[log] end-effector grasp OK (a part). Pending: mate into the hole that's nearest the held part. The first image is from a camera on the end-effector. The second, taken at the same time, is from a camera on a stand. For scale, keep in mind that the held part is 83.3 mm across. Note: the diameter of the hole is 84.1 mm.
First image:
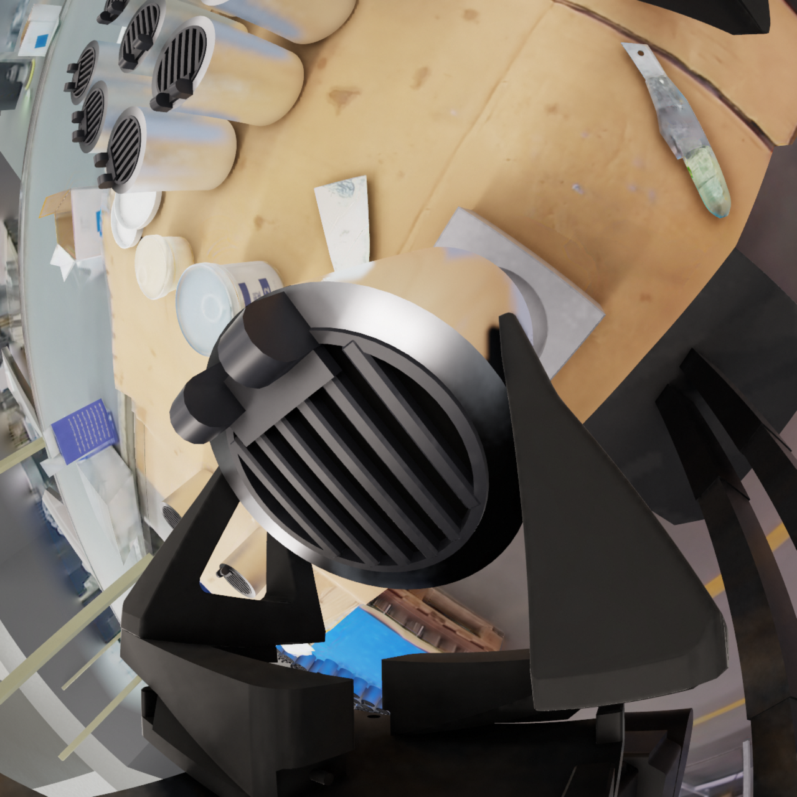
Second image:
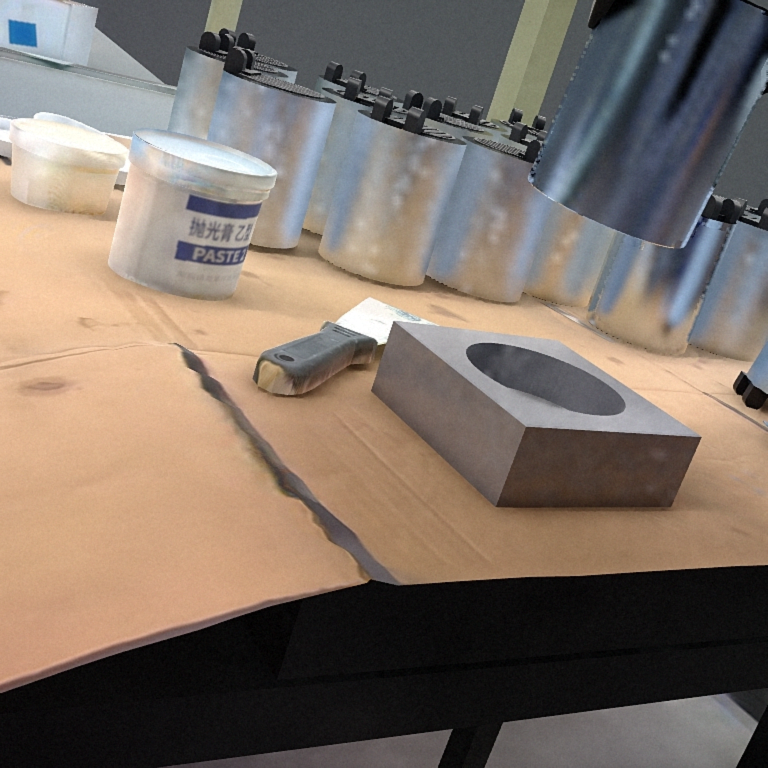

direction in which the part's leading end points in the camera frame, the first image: [0.31, -0.42, 0.85]
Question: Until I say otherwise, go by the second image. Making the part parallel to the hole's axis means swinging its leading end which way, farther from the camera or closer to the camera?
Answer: closer
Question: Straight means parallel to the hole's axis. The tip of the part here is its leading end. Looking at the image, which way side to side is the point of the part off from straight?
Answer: Left
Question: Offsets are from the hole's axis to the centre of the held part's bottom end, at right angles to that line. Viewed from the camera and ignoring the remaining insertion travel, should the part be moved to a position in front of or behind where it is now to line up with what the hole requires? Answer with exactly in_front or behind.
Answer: in_front
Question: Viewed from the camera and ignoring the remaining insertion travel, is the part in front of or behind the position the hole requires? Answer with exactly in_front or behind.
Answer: behind
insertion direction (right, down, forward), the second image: [-0.29, 0.90, 0.33]
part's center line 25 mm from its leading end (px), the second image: (628, 163)
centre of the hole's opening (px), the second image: (545, 377)
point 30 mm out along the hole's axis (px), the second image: (566, 322)
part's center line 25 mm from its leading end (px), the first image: (430, 353)
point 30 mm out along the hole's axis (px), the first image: (476, 337)
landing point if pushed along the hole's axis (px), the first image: (479, 305)
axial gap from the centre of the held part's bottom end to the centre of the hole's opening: 8.56 cm
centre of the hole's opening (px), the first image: (485, 327)
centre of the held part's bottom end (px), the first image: (442, 336)
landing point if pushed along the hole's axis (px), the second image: (546, 368)
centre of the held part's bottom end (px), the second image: (605, 210)
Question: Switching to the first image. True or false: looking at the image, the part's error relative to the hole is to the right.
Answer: False
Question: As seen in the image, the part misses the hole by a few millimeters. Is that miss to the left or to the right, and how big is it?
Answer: To the left, 5.0 mm
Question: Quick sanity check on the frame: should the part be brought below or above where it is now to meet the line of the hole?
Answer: Below
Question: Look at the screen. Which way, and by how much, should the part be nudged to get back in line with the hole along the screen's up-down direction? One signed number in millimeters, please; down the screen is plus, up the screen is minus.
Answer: +14.4 mm
